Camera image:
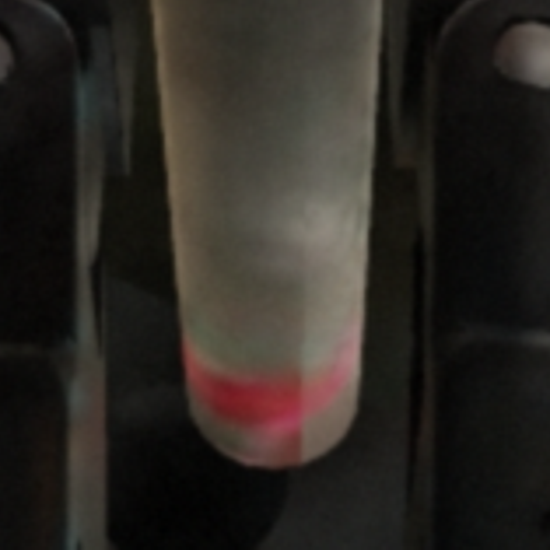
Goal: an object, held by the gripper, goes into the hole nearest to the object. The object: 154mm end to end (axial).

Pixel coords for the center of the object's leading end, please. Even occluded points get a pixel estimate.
(273, 391)
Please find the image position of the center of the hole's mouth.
(184, 473)
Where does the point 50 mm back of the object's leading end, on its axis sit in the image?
(262, 106)
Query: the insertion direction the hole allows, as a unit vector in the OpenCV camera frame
[-0.13, 0.75, 0.65]
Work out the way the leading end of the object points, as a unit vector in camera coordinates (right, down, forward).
[-0.02, 0.74, 0.68]
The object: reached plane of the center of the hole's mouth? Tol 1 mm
yes
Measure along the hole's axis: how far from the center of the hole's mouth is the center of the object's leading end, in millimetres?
1.0 mm
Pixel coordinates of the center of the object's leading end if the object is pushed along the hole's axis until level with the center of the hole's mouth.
(272, 396)
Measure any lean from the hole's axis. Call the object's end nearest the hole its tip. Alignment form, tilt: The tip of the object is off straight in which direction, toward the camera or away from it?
The tip is off straight by 2° away from the camera.
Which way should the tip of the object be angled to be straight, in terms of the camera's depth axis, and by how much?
Toward the camera, 2°
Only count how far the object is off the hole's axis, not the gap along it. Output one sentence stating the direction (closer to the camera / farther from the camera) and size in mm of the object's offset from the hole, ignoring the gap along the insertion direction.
The object is 10.7 mm farther from the camera.
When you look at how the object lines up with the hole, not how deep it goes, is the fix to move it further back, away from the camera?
No
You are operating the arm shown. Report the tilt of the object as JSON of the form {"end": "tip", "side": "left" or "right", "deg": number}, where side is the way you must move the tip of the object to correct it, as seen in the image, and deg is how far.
{"end": "tip", "side": "left", "deg": 6}
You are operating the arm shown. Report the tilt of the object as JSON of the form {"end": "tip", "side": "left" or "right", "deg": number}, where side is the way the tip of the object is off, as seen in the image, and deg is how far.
{"end": "tip", "side": "right", "deg": 6}
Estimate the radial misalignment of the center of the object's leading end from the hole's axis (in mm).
13.6 mm
